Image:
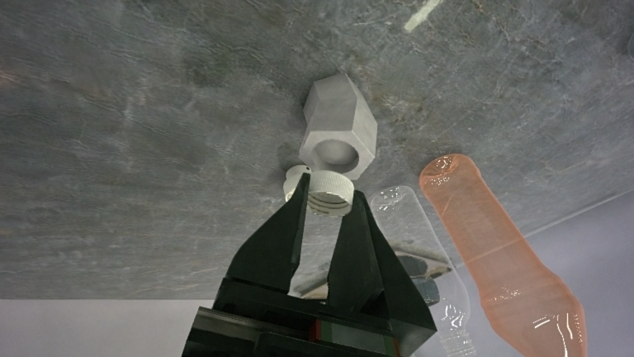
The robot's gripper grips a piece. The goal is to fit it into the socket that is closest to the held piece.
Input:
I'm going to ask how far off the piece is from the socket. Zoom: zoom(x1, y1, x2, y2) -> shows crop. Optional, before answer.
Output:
zoom(260, 120, 390, 250)
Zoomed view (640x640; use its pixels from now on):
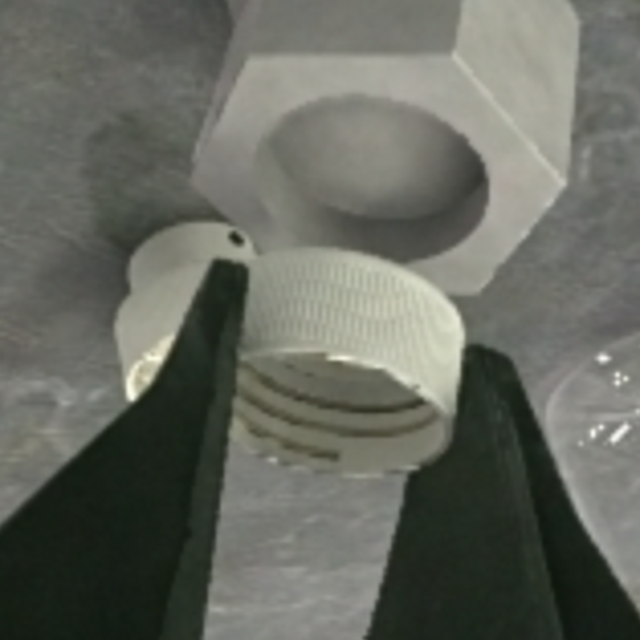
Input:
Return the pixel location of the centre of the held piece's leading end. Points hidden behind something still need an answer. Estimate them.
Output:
(340, 313)
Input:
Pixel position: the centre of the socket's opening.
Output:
(369, 184)
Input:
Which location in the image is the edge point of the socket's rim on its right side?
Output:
(487, 208)
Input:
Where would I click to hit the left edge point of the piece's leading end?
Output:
(219, 290)
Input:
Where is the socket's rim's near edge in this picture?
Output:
(387, 98)
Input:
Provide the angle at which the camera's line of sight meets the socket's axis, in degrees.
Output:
46°
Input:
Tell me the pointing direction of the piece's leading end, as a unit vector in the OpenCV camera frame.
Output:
[0.18, -0.83, 0.53]
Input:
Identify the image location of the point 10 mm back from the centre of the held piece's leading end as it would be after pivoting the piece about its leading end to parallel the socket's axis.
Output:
(326, 380)
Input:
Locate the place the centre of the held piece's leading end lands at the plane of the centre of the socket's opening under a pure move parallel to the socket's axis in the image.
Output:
(367, 184)
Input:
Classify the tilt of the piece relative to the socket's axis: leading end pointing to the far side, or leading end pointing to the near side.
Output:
near side
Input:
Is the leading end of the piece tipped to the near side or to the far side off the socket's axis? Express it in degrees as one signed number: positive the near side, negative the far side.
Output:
7
